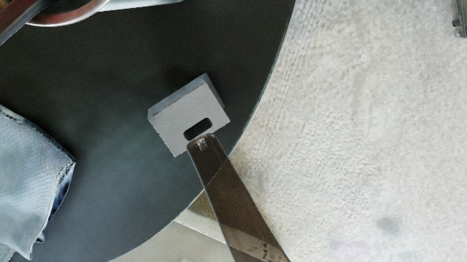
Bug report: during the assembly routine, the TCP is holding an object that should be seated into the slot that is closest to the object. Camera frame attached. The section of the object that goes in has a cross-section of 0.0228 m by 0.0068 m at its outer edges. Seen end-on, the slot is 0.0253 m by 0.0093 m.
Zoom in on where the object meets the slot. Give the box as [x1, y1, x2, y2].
[140, 90, 240, 190]
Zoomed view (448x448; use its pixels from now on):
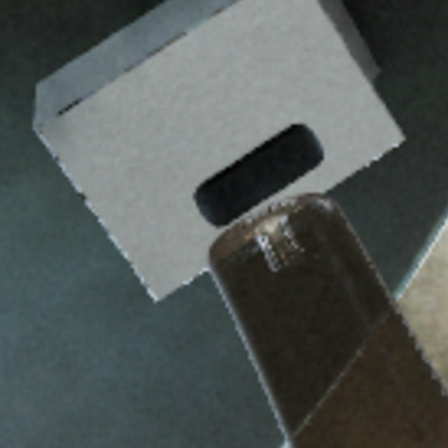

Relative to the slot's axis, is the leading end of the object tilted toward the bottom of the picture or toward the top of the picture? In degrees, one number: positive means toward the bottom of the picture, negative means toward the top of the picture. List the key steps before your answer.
Leading end at [266, 223]
50 mm back along its center line: [326, 337]
If it were straight, that would be at [312, 310]
The difference has a component of 28.2 px toward the bottom of the picture
At about 7.13 px/mm, that's 28.2 / 7.13 = 4.0 mm
Its back end leans asin(4.0 / 50) = 5° that way, so its leading end points toward the top of the picture
Answer: -5

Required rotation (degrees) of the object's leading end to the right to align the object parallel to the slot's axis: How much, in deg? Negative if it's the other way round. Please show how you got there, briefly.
Leading end at [266, 223]
50 mm back along its center line: [326, 337]
If it were straight, that would be at [312, 310]
The difference has a component of 13.9 px to the right
At about 7.38 px/mm, that's 13.9 / 7.38 = 1.9 mm
Its back end leans asin(1.9 / 50) = 2° that way, so its leading end points to the left
Answer: +2

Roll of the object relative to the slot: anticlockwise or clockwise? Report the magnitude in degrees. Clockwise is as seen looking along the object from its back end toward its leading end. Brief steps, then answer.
Across its leading end, its midline runs from [228, 242] to [303, 204]
Matched to the slot, that would run from [231, 246] to [301, 200]
So it's rolled about 7° clockwise
Answer: clockwise, 7°
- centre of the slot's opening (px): [259, 175]
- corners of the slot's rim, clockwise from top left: [186, 192], [304, 116], [330, 158], [214, 234]
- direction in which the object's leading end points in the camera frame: [-0.25, -0.28, 0.93]

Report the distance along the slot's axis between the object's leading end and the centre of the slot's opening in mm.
Unclear when looking along the axis: about 12 to 43 mm. A look from the side would settle it.
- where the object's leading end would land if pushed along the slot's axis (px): [244, 182]
